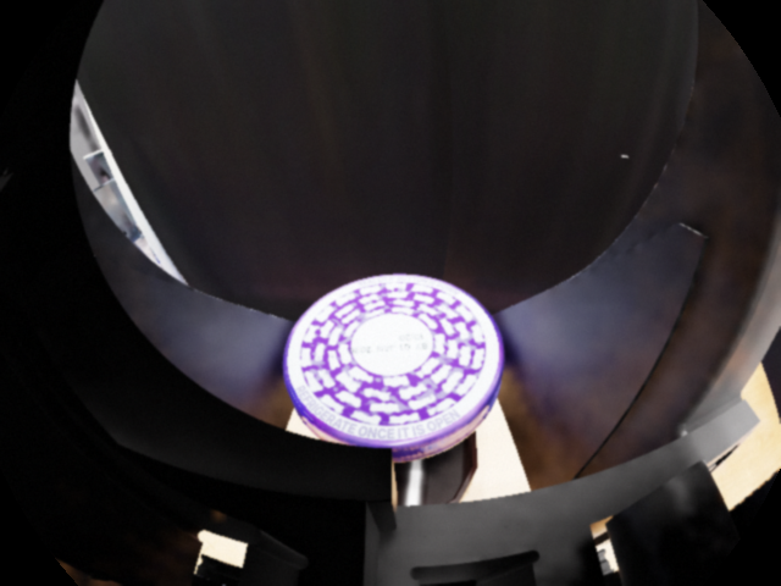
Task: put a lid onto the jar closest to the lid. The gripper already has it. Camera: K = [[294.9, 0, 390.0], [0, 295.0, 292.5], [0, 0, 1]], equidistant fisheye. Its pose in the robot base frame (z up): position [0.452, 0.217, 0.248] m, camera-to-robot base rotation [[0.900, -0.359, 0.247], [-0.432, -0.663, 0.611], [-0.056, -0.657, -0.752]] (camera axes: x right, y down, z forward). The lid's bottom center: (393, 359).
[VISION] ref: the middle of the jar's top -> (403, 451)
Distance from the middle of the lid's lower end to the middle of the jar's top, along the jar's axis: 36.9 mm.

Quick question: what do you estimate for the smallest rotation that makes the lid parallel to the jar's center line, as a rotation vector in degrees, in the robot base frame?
[9, -3, 0]

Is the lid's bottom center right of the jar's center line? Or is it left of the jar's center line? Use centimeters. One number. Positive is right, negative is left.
0.0

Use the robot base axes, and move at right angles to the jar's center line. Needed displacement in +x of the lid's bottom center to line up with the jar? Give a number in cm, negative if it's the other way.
-0.8

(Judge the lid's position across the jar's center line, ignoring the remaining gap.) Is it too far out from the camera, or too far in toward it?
Too far out from the camera, 22 mm.

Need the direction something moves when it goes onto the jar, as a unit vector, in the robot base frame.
[0.00, 0.00, -1.00]

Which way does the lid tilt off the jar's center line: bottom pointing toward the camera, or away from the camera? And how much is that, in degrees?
10° toward

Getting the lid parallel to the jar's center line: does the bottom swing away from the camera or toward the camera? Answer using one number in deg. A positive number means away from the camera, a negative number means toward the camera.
+10

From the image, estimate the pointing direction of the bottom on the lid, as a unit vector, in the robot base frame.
[-0.06, -0.16, -0.99]
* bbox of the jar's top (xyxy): [327, 383, 478, 523]
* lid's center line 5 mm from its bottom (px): (392, 348)
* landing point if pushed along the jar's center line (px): (397, 400)
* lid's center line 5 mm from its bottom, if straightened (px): (392, 351)
